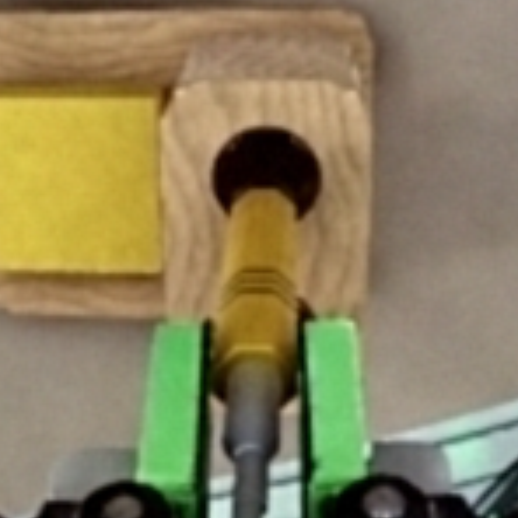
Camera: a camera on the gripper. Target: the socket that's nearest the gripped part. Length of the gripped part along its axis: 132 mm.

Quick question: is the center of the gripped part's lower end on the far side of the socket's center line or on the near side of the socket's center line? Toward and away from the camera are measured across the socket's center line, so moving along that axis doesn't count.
Far side
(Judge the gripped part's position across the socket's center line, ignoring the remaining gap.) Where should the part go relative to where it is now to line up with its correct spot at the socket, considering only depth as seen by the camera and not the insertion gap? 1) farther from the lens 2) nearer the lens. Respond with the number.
2
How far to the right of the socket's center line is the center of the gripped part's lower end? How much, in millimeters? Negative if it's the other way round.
0.0
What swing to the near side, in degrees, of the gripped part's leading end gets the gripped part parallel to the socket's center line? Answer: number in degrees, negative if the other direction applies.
-1
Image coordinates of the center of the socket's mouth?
[266, 178]
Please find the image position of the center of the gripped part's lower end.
[264, 204]
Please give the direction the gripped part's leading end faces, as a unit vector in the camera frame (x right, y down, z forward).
[0.07, -0.24, 0.97]
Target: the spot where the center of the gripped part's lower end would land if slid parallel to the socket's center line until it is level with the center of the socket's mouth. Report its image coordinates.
[265, 194]
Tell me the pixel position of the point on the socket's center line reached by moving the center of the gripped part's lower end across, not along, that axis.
[265, 188]
